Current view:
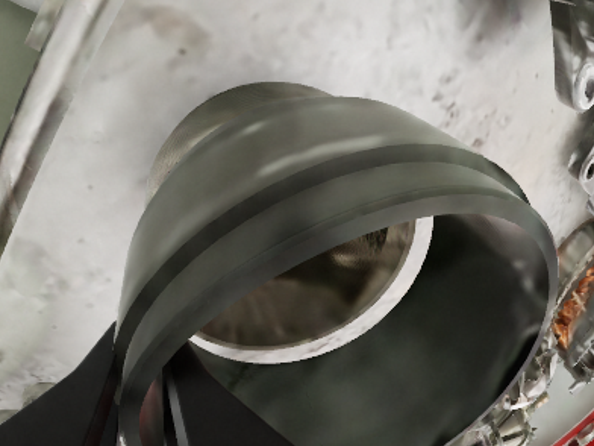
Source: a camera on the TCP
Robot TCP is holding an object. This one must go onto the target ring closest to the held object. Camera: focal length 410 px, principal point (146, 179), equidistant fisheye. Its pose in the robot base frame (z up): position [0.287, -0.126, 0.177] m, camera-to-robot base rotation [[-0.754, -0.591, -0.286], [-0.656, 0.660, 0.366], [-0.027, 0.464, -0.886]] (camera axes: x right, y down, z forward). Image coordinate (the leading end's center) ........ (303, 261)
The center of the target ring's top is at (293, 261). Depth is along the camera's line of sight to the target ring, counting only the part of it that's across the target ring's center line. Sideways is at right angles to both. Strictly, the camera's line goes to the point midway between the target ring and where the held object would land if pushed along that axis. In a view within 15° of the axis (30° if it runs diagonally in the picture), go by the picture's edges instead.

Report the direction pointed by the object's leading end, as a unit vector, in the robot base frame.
[-0.06, 0.04, -1.00]
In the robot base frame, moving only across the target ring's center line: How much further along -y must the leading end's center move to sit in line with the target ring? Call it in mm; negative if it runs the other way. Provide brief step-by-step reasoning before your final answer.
Move right ≈ -3.5 mm, along [-0.33, -0.94, 0.00]
Move farther from the camera ≈ 11.1 mm, along [-0.94, 0.33, 0.00]
y: -3.5 × -0.94 + 11.1 × 0.33 = 7.0 mm
Answer: -7.0
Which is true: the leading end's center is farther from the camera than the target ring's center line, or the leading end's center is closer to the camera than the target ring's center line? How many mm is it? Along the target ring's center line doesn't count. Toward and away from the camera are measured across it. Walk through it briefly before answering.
Leading end at (303, 261), target ring at (293, 261)
Gap along the axis ≈ 14.1 mm
Pushed straight on, it lands at (293, 238)
Its miss has a component of 21.4 px closer to the camera
Scale that way ≈ 1.92 px/mm
Offset = 21.4 / 1.92 = 11.1 mm
Answer: Closer, 11.1 mm
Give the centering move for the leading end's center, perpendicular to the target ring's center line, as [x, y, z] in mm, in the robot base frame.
[-9.3, 7.0, 0.0]
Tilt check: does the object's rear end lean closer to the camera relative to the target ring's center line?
Yes
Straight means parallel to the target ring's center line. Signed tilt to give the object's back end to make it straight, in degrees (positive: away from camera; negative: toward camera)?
+4°
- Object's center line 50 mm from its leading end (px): (351, 370)
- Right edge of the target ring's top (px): (417, 199)
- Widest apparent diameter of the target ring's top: 279 px
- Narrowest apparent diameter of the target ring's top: 214 px
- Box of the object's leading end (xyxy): [137, 95, 442, 369]
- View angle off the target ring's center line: 43°
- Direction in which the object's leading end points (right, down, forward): [0.04, -0.40, 0.91]
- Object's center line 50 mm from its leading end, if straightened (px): (350, 377)
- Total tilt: 4°
